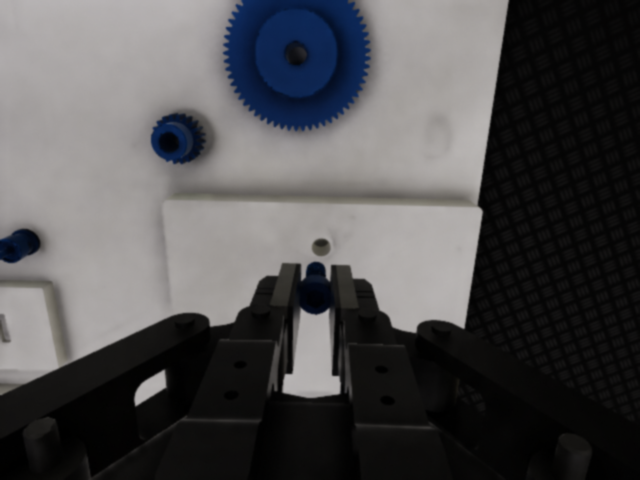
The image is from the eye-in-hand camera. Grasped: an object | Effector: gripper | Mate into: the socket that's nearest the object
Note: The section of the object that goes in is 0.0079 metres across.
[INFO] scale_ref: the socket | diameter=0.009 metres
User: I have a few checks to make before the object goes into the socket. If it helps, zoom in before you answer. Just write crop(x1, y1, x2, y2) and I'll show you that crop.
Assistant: crop(270, 220, 370, 320)
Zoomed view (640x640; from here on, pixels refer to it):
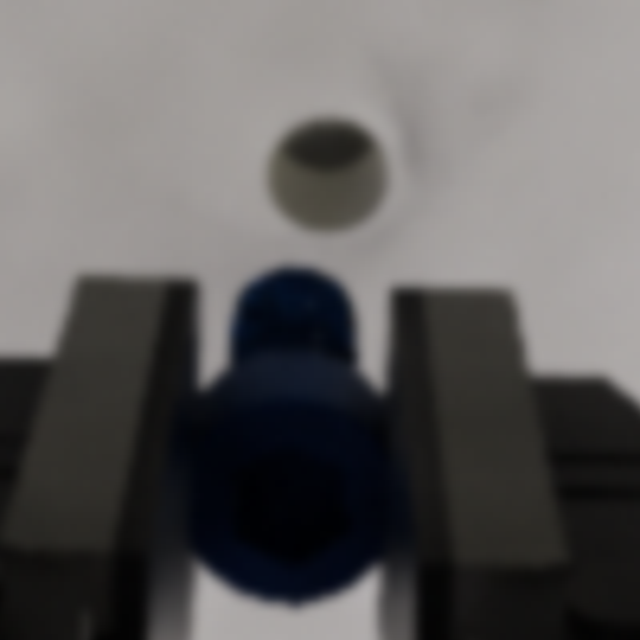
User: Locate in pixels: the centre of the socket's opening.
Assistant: (328, 176)
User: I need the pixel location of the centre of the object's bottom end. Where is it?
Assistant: (293, 321)
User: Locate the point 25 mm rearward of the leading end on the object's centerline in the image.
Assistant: (290, 483)
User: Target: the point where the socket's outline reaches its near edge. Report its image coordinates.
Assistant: (327, 119)
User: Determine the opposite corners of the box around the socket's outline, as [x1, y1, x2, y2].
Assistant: [268, 120, 387, 231]
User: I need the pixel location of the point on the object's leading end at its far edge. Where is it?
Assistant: (295, 378)
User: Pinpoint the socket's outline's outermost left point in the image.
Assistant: (268, 177)
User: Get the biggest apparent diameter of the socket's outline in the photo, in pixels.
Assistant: 120 px
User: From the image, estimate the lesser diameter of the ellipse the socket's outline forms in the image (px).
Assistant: 111 px
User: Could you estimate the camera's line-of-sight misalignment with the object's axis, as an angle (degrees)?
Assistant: 21°
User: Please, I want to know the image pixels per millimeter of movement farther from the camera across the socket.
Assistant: 12.5
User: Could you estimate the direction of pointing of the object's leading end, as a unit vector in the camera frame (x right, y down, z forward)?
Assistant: [0.00, -0.29, 0.96]
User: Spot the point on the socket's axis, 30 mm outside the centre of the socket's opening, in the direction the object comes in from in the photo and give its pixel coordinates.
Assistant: (333, 336)
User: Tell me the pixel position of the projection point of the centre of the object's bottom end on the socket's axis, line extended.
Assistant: (334, 348)
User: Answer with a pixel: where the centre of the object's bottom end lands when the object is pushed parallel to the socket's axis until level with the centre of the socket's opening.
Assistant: (293, 152)
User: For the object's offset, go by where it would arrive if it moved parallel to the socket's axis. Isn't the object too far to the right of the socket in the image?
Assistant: No
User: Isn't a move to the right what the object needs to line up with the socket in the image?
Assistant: Yes
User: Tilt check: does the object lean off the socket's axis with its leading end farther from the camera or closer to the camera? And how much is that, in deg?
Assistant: Farther, 2°
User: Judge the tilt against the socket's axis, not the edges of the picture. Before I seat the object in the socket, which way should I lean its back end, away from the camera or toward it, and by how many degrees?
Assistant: Away from the camera, by 2 degrees.
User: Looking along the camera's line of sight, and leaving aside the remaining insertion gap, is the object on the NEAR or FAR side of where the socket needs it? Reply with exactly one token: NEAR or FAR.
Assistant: NEAR
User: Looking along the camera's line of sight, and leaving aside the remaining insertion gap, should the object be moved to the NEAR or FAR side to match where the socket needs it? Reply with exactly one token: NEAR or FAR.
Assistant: FAR
